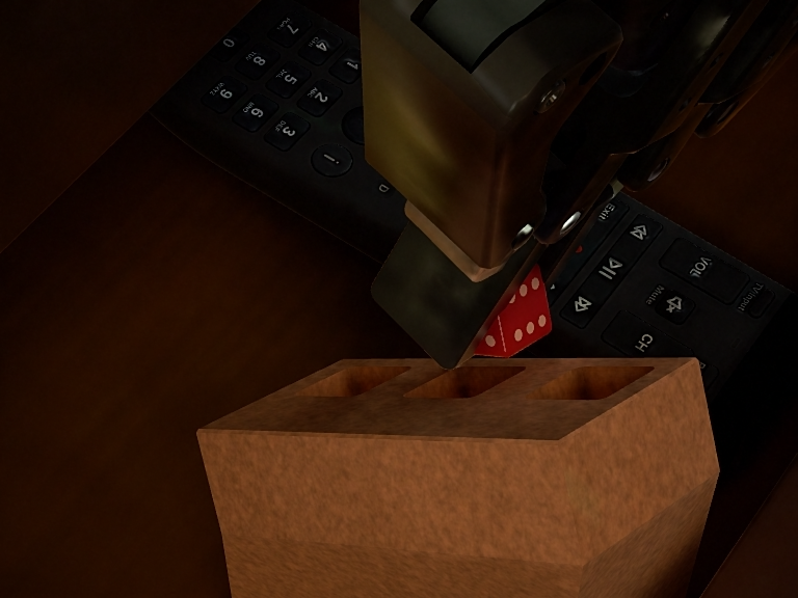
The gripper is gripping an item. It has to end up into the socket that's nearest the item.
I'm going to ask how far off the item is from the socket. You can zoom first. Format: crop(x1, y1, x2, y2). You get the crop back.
crop(330, 130, 750, 550)
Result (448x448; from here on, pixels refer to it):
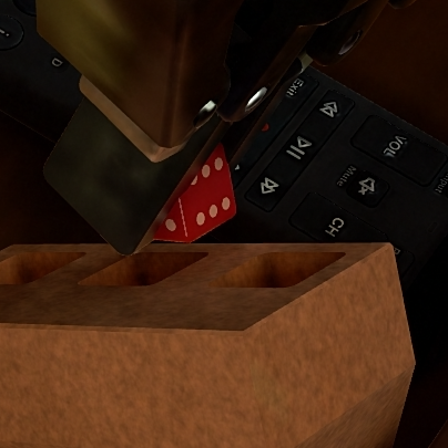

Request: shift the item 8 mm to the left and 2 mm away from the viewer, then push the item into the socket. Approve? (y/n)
No. Swing the item's tail end 5.2° away from the viewer, pivoting on its leading end. Then make that move, and push it straight in.

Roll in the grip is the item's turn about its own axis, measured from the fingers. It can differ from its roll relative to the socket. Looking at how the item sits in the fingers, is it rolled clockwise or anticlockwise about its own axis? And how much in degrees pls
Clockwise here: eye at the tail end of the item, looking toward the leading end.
2.0° clockwise

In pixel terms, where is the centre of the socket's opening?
(143, 268)

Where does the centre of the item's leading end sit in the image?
(183, 228)

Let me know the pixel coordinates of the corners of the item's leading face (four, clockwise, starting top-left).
(125, 240), (176, 210), (241, 216), (191, 246)

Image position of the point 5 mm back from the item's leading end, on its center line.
(178, 200)

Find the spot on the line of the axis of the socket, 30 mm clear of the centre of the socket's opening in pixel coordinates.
(105, 97)

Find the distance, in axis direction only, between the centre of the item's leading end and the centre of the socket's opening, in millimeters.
6

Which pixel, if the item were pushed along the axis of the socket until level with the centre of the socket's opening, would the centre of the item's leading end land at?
(190, 261)

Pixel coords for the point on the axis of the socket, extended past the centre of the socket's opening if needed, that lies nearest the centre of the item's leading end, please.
(136, 235)
